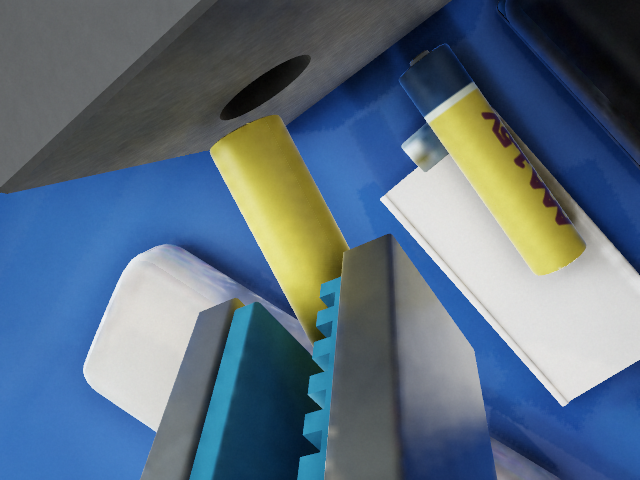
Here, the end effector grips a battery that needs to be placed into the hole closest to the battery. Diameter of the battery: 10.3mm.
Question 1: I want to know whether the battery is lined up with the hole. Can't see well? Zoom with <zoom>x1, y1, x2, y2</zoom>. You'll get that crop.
<zoom>110, 0, 450, 340</zoom>
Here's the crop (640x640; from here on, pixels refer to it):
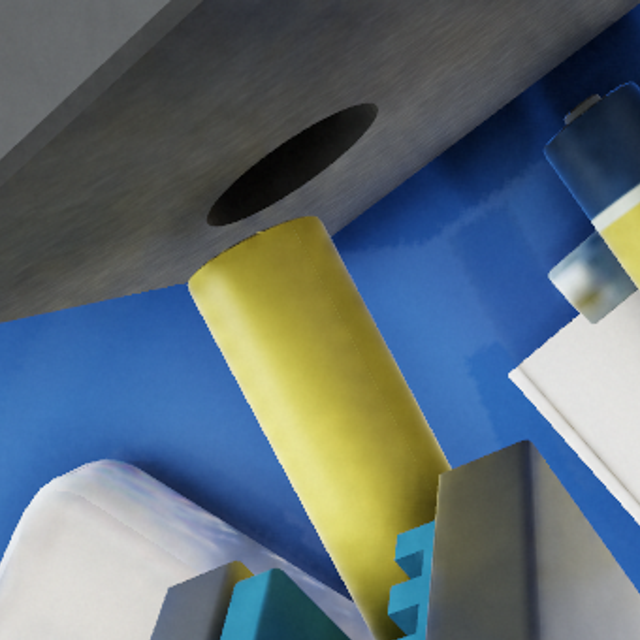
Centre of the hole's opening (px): [293, 167]
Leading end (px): [251, 248]
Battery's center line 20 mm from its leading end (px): [387, 505]
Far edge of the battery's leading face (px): [261, 258]
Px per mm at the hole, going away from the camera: 3.1
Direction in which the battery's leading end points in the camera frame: [-0.47, -0.88, -0.04]
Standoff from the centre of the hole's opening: 4 mm
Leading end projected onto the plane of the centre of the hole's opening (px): [219, 200]
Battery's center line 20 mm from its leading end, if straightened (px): [413, 489]
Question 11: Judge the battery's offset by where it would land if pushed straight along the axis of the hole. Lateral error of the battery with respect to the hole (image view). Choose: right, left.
Left
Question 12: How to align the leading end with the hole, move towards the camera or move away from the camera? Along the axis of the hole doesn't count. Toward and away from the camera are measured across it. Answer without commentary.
Away
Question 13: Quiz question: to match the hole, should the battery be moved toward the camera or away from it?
Away from it
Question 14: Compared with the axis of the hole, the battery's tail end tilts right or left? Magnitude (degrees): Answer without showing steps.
Left, 6 degrees
